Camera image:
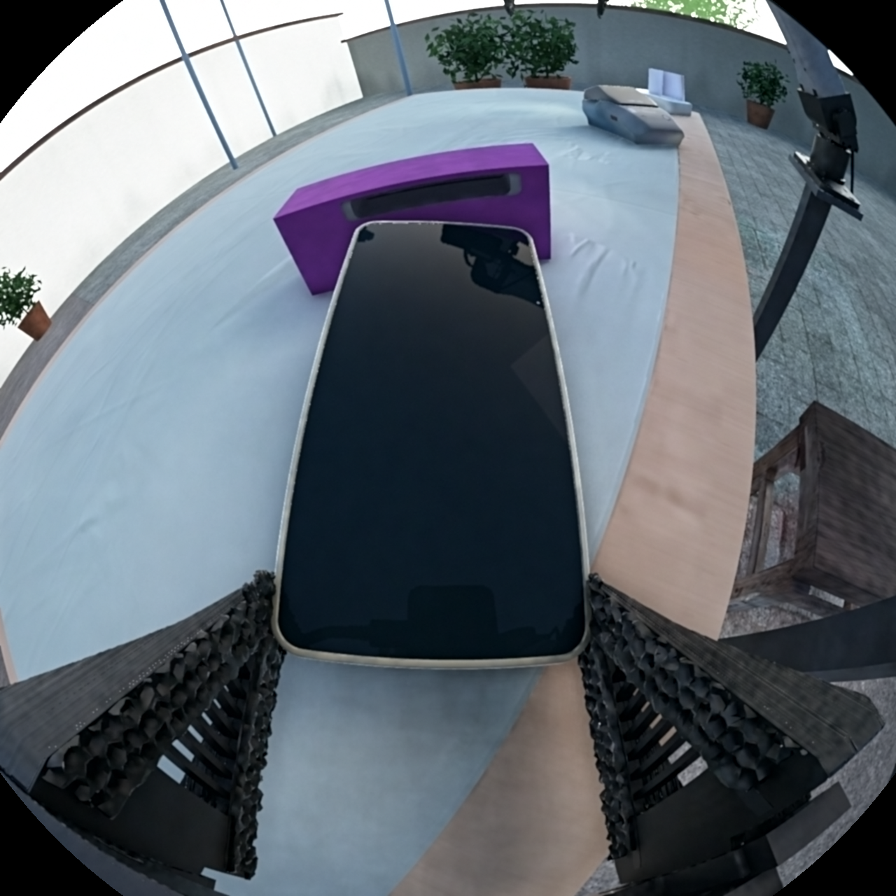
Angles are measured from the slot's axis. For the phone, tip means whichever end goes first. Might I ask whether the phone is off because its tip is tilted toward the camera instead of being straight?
Yes

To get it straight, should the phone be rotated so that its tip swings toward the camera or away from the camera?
Away from the camera

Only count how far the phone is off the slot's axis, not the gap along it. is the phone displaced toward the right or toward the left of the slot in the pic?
toward the right

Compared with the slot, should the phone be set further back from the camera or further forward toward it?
Further forward

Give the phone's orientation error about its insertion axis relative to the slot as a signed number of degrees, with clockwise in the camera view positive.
13°

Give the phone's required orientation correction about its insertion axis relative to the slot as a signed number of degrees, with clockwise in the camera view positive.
-13°

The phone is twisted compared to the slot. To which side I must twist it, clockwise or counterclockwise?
Counterclockwise
